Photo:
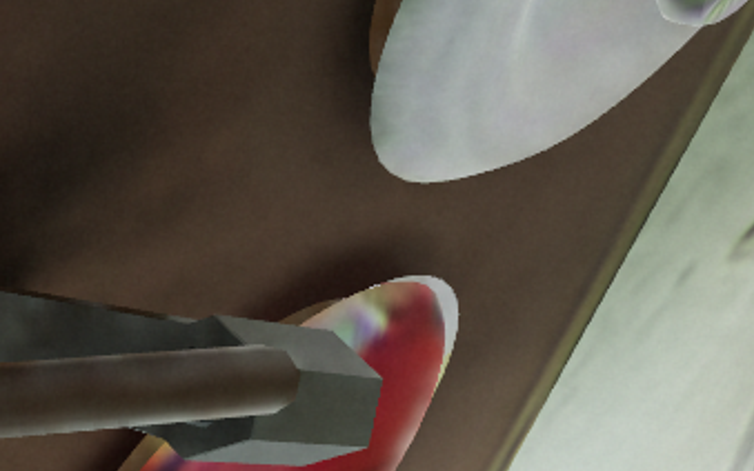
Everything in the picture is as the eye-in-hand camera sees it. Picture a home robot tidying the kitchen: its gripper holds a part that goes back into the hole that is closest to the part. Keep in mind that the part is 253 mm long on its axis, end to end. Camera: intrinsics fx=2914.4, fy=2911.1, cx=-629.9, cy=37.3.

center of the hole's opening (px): (198, 387)
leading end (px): (275, 378)
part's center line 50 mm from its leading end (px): (40, 400)
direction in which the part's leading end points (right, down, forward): [0.63, 0.05, 0.78]
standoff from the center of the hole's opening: 1.3 mm
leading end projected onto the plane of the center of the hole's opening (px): (280, 378)
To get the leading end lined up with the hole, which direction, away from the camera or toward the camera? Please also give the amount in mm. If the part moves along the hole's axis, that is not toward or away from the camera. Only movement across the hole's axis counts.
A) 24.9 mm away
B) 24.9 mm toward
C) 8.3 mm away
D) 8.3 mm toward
C
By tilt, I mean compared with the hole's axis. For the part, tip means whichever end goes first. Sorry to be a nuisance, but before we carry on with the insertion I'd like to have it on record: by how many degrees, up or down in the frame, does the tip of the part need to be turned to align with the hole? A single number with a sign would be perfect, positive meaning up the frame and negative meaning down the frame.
-4°
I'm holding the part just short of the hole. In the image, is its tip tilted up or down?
Up
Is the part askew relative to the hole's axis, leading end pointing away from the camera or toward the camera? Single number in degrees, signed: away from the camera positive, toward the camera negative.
1
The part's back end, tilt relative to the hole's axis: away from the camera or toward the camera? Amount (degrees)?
toward, 1°
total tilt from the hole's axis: 4°
